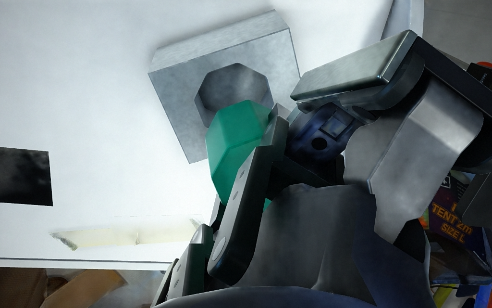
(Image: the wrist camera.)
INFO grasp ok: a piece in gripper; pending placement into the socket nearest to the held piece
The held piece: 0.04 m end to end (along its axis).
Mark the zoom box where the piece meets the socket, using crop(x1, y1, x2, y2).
crop(130, 30, 330, 230)
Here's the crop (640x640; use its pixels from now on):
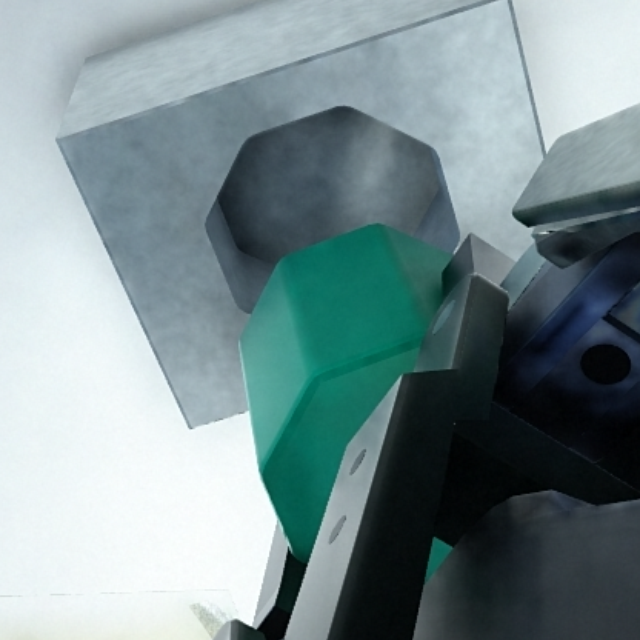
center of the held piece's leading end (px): x=366, y=341
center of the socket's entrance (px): x=335, y=231
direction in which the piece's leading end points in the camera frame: [-0.17, -0.48, 0.86]
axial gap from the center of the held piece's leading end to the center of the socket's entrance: 16.4 mm
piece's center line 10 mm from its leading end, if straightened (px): x=372, y=372
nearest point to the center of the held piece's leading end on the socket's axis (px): x=342, y=274
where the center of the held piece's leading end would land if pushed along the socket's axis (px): x=357, y=295
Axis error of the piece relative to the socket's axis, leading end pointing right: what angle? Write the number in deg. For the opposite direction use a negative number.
-4.4
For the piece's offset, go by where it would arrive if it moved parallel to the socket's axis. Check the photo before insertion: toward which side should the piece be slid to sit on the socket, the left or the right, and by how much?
The left, 1.7 mm
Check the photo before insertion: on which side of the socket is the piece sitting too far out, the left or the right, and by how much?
The right, 1.7 mm
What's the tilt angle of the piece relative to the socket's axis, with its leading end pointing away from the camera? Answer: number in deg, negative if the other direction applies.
2.1
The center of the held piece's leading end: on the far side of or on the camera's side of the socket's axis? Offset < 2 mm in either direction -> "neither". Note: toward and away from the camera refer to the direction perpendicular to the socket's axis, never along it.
far side
